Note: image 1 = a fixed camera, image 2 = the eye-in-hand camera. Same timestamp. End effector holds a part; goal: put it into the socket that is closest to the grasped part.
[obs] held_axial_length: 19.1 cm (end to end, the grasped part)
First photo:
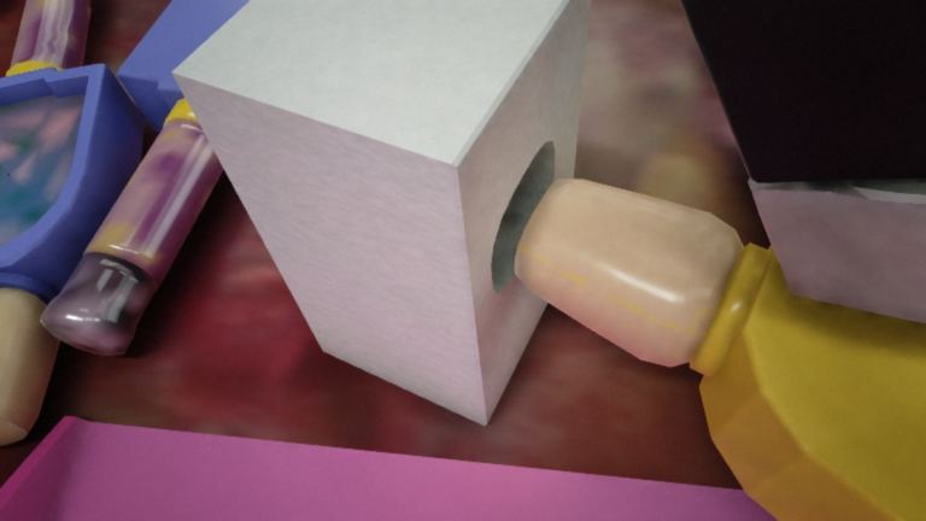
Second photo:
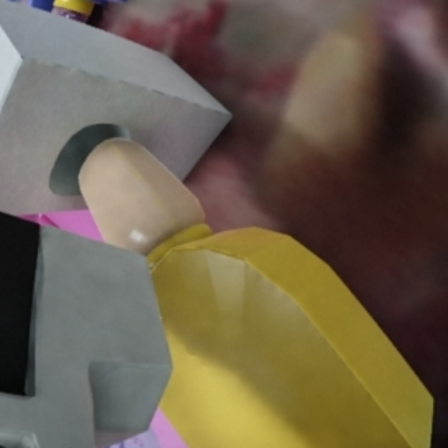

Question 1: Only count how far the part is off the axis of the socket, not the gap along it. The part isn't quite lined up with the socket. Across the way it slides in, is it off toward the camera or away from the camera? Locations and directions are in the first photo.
away
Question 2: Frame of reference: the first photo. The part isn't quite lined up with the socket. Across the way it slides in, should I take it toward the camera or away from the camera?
toward
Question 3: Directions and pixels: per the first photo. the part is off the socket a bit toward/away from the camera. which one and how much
away, 4.5 mm
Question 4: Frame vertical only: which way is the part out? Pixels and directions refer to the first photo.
Toward the bottom
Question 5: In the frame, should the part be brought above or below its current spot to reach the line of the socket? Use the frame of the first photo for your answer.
Above
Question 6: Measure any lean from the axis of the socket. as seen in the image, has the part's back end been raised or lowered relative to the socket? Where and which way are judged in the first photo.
it's been lowered.
